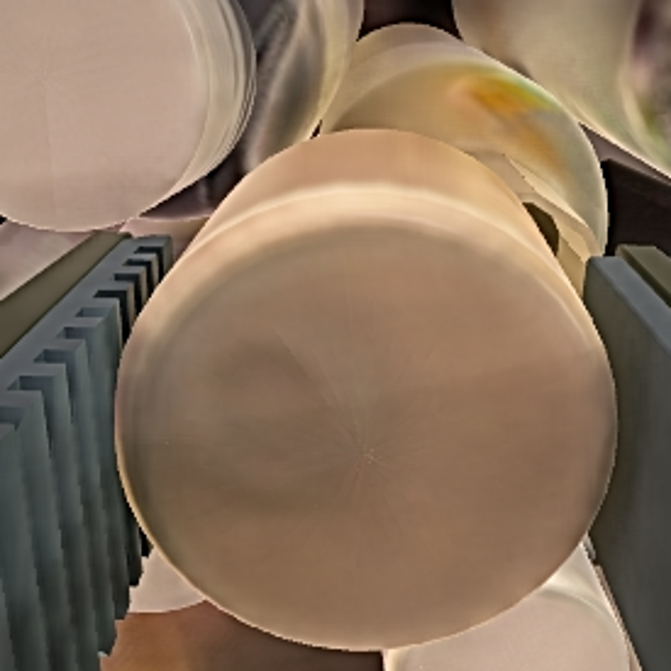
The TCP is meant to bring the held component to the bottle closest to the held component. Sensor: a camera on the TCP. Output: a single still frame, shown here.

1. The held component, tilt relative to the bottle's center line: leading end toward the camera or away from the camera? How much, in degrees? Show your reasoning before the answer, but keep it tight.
If it were straight, the held component would be seen about 20° from end-on
It's seen about 19° from end-on
Its tail end leans 20 - 19 = 1° toward the camera, so its leading end points away from the camera
Final answer: 1° away
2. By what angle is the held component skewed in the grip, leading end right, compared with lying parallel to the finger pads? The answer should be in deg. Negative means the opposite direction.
0
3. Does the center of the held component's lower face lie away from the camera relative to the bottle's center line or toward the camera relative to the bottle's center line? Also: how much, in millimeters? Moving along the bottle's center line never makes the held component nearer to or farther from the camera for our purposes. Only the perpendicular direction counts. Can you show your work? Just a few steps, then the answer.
Leading end at (372, 313), bottle at (489, 312)
Gap along the axis ≈ 20.9 mm
Pushed straight on, it lands at (369, 258)
Its miss has a component of 81.9 px toward the camera
Scale that way ≈ 7.11 px/mm
Offset = 81.9 / 7.11 = 11.5 mm
Final answer: 11.5 mm toward
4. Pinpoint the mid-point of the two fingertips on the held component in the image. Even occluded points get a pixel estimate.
(371, 361)
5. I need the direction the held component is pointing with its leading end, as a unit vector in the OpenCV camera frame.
[0.00, -0.37, 0.93]
